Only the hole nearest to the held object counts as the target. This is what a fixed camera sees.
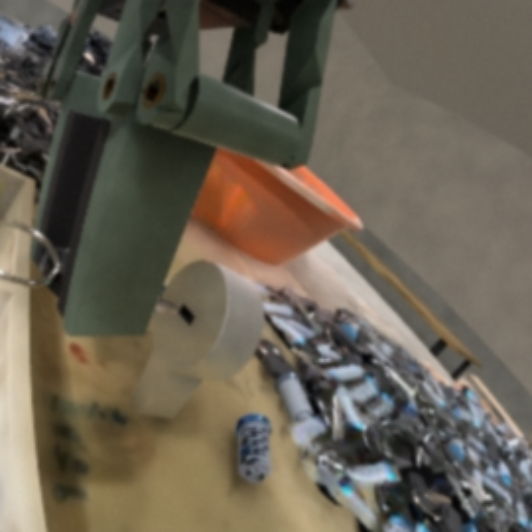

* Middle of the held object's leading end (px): (178, 310)
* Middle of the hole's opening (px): (186, 314)
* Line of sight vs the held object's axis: 45 deg
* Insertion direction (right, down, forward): [0.74, 0.32, 0.59]
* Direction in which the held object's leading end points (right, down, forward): [0.63, 0.27, 0.73]
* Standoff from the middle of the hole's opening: 3.1 mm
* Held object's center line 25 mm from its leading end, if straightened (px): (119, 289)
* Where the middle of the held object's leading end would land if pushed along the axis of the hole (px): (184, 312)
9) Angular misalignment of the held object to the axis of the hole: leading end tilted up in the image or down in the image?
Up
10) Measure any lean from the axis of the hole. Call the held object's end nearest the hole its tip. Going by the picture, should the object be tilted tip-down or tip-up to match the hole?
tip-down
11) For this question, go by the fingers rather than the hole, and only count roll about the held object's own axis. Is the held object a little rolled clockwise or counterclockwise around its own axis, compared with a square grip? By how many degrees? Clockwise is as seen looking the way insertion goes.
Unclear from this view: somewhere between 25 deg clockwise and 13 deg counterclockwise. I'd look again from closer, or from another side.
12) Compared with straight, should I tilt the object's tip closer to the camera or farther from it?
Closer to the camera.
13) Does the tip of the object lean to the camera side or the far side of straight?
It leans to the far side, by 11°.
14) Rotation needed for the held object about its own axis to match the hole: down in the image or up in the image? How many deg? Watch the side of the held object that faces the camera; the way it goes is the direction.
Can't tell exactly from this view: probably between 23 deg up and 15 deg down. A closer look or another angle would help.
